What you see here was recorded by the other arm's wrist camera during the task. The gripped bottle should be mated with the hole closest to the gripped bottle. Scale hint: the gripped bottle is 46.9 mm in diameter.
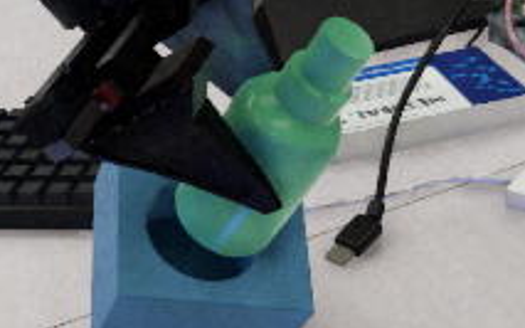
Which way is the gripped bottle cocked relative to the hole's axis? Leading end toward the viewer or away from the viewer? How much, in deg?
8 deg toward
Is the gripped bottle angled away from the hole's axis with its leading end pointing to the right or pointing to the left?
Left
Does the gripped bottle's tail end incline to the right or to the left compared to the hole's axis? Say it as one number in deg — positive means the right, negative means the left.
+3
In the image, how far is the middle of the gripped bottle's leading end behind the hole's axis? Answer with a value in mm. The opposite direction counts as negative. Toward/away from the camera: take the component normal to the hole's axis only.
+6.7
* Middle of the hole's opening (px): (205, 228)
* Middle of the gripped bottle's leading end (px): (223, 214)
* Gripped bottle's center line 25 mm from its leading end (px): (247, 180)
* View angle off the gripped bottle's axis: 45 deg
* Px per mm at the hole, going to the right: 2.3
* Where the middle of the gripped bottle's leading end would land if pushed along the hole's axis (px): (219, 221)
